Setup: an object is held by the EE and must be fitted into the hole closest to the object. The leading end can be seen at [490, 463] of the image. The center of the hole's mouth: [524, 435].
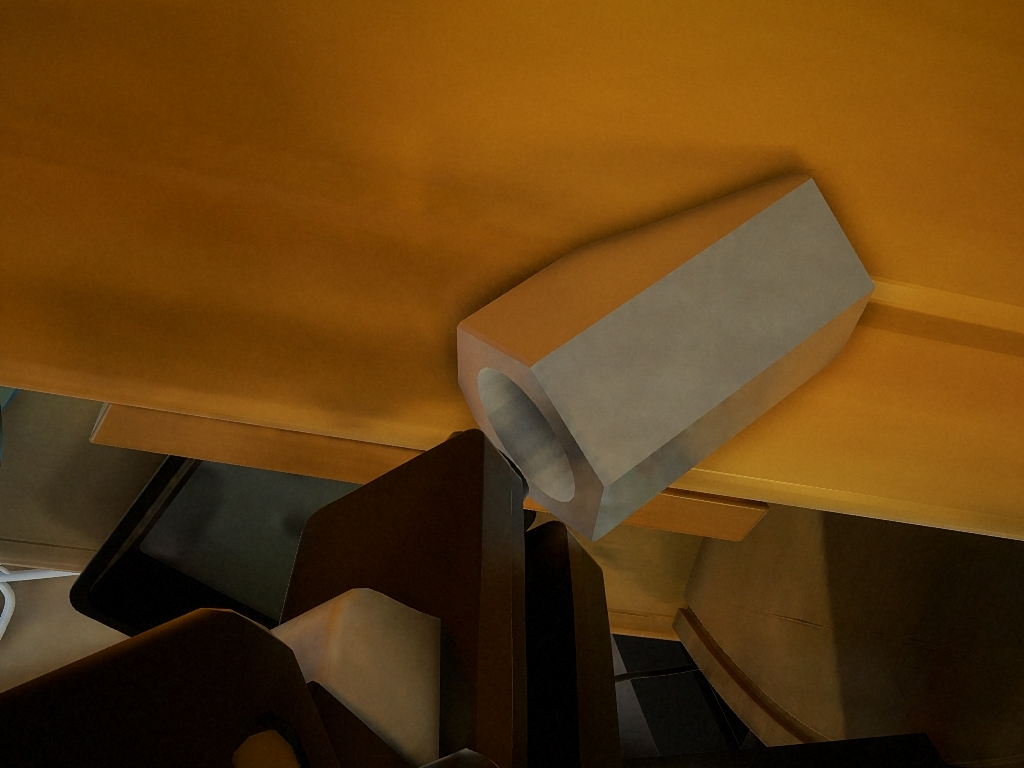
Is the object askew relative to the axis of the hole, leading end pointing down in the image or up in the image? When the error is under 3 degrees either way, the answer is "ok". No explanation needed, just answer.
up
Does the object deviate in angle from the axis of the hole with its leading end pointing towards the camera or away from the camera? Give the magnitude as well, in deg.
6 degrees away
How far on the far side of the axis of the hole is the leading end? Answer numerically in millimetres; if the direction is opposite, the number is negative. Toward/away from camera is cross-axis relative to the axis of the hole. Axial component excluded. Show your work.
Leading end at [490, 463], hole at [524, 435]
Gap along the axis ≈ 3.8 mm
Pushed straight in, it lands at [518, 443]
Its miss has a component of 10.0 px away from the camera
Scale that way ≈ 3.08 px/mm
Offset = 10.0 / 3.08 = 3.2 mm
Answer: 3.2
